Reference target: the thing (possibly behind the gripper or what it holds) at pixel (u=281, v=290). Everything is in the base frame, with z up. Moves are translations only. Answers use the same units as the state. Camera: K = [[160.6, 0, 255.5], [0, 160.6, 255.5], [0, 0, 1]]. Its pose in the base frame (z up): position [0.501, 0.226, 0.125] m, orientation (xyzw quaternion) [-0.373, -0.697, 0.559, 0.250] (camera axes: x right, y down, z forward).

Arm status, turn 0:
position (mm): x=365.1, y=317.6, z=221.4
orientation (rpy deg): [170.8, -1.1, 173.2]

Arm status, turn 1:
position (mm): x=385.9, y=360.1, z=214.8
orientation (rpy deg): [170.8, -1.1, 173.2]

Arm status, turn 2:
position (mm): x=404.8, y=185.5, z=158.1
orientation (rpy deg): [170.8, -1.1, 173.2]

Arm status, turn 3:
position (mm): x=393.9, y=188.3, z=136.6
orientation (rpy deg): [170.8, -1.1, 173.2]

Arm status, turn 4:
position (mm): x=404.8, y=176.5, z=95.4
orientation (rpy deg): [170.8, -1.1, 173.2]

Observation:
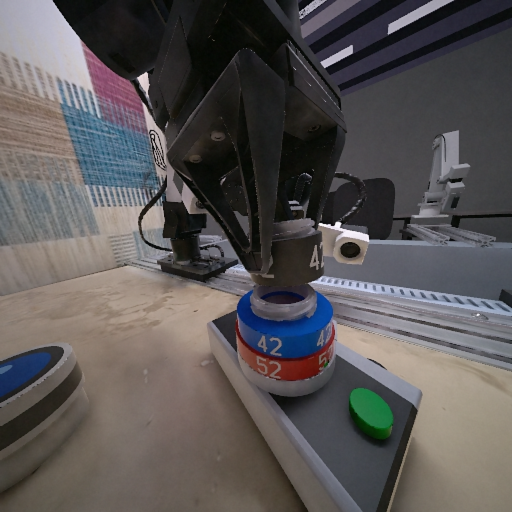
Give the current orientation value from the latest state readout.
[170.8, -1.1, 173.2]

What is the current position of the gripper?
x=404.8, y=176.5, z=95.4

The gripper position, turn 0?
x=365.1, y=317.6, z=221.4

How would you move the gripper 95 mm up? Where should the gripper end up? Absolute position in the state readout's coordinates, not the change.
x=404.8, y=176.5, z=190.4
